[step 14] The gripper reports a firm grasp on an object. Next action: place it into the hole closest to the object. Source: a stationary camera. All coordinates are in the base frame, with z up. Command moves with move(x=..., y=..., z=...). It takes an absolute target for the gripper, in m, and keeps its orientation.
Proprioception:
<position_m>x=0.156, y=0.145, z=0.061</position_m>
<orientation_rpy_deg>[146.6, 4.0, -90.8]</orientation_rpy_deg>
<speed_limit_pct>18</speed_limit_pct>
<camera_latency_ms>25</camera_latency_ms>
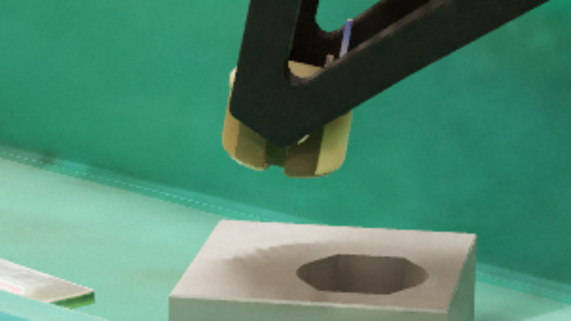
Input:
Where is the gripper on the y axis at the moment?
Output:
0.145

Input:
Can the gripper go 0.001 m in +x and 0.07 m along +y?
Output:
move(x=0.157, y=0.215, z=0.061)
